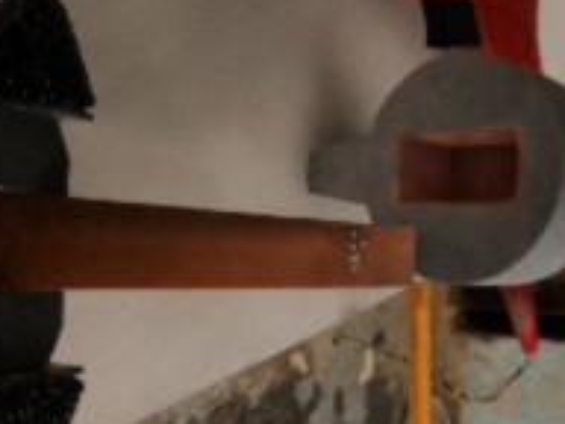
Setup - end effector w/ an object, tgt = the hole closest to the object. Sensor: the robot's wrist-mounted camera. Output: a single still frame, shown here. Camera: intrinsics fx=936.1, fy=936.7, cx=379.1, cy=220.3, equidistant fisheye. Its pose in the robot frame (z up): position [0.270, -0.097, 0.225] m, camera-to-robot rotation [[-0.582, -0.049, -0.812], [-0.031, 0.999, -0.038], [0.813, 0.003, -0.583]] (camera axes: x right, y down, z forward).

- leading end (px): (360, 256)
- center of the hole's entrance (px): (456, 166)
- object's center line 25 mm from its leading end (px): (313, 254)
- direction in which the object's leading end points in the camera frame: [0.54, 0.05, 0.84]
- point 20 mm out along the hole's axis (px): (423, 160)
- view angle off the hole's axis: 31.5 degrees
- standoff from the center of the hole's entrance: 26.4 mm
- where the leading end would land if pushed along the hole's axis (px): (406, 257)
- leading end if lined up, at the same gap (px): (412, 158)

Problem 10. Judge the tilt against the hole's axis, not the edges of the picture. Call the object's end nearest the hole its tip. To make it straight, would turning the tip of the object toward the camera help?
Yes

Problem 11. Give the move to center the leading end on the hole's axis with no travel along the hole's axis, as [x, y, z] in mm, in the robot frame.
[0.0, -30.6, 18.8]

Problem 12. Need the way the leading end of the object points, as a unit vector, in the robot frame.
[-1.00, 0.00, -0.05]

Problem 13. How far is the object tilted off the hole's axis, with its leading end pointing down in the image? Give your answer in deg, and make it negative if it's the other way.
0.5

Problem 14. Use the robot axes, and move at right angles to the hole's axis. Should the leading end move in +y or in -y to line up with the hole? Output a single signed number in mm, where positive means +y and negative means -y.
-30.6

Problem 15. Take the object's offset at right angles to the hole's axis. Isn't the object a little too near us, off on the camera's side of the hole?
No

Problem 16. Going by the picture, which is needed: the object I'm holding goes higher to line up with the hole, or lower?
higher

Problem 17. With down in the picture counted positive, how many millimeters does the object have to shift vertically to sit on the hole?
-32.1 mm
